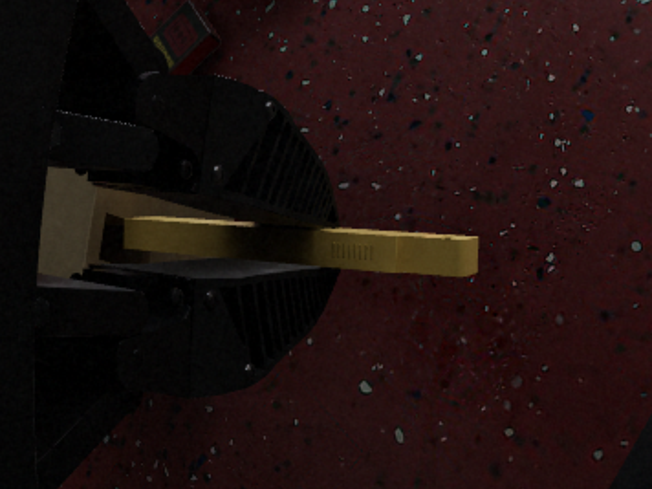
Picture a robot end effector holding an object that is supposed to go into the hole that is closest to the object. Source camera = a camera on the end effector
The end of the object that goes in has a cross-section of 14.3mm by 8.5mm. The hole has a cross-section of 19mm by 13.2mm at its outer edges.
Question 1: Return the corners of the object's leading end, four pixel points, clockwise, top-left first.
[122, 218], [155, 216], [154, 245], [122, 248]

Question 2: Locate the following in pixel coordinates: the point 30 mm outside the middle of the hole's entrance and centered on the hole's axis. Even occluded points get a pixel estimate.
[203, 247]

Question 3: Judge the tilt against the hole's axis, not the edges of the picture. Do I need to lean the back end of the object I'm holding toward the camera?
No.

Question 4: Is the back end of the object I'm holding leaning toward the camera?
Yes.

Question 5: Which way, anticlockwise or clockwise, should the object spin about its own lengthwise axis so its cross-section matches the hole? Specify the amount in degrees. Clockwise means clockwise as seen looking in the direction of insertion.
clockwise, 14°

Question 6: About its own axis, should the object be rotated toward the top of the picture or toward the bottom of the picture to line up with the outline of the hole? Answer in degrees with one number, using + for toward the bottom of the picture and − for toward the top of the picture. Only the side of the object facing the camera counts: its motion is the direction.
-14

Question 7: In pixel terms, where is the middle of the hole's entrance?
[123, 242]

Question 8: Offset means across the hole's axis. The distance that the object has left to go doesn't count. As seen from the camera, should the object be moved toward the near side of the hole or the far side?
near

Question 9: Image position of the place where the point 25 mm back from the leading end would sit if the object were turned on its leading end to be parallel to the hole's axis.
[205, 235]

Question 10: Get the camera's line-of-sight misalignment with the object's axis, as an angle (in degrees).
46°

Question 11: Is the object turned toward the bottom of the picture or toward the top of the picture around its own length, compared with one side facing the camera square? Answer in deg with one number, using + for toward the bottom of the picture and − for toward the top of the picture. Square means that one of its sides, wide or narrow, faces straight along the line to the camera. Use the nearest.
6

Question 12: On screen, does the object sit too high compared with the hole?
Yes

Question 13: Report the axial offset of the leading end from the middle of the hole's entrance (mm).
2.8 mm

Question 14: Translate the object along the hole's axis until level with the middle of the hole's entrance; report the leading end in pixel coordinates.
[132, 231]

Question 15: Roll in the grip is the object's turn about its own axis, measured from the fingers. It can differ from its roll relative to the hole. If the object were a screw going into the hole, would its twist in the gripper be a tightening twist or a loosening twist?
It would be a loosening twist of 6 degrees.

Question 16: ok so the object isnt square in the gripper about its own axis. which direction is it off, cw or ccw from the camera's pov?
ccw

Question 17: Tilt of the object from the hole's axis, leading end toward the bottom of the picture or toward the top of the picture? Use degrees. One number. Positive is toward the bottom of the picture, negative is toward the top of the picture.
-1

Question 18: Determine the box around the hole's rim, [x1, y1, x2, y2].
[98, 212, 146, 270]

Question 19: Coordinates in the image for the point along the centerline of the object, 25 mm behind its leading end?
[203, 236]

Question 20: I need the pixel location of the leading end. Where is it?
[139, 231]
